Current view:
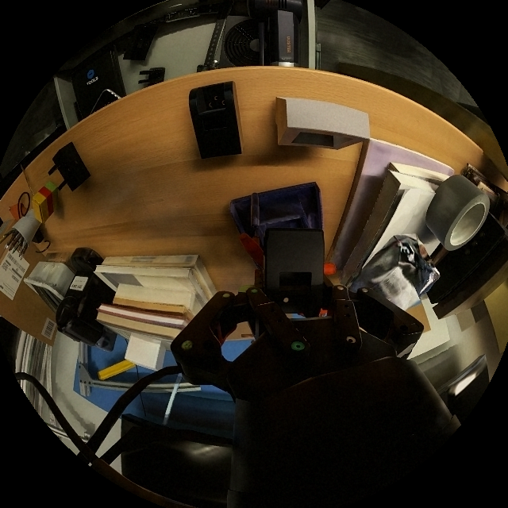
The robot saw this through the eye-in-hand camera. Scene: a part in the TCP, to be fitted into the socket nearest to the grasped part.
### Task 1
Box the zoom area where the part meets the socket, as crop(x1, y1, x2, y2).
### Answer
crop(150, 70, 430, 350)
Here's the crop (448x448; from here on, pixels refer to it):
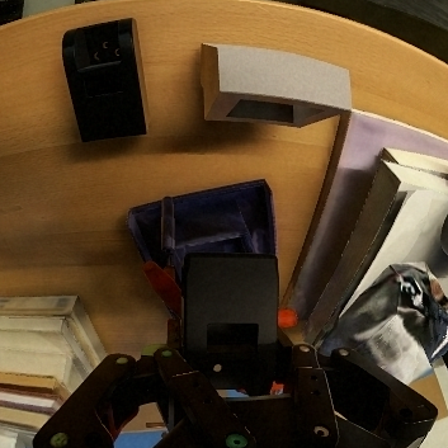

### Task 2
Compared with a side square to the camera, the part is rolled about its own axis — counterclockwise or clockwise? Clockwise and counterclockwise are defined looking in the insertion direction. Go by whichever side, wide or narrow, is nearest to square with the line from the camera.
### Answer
clockwise

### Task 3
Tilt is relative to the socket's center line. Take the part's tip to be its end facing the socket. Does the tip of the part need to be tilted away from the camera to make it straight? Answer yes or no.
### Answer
no

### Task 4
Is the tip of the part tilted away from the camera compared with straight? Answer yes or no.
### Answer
yes

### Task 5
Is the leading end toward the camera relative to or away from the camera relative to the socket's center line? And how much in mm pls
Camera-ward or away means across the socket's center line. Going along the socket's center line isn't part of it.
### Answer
Can't tell exactly from this view: probably between 30.0 mm toward and 16.0 mm toward. A closer look or another angle would help.

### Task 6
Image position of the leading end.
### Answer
(224, 256)

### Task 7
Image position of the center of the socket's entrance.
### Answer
(271, 112)

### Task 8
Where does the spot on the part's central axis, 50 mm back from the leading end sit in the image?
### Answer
(223, 349)

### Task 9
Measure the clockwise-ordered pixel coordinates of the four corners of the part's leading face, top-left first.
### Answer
(185, 251), (278, 253), (253, 259), (182, 258)

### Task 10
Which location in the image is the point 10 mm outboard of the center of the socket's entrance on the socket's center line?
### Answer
(272, 128)

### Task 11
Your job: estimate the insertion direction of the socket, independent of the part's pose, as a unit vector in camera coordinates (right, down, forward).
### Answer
[-0.02, -0.93, -0.37]

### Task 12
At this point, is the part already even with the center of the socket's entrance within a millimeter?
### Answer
no

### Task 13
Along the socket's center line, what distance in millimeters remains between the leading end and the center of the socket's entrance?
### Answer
81.9 mm

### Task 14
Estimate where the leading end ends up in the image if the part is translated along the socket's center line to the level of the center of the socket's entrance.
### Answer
(224, 100)

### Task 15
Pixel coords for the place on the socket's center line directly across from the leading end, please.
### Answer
(269, 248)
